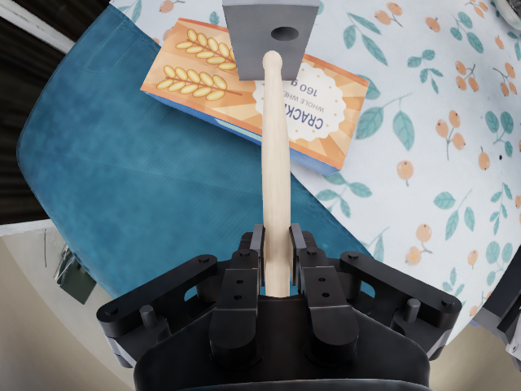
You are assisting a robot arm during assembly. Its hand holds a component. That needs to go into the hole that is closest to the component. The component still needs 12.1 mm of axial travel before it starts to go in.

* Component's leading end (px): (271, 51)
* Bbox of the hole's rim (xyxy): [270, 26, 298, 41]
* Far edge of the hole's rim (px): (284, 41)
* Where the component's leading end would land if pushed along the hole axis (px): (271, 34)
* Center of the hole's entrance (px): (284, 34)
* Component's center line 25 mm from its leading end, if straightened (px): (272, 90)

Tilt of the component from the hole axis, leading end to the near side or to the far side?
Near side

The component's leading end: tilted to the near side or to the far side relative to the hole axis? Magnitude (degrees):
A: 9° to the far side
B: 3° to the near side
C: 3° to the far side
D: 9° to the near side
D

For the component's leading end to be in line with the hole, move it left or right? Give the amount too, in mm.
8 mm right

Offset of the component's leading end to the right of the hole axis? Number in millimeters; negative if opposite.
-8
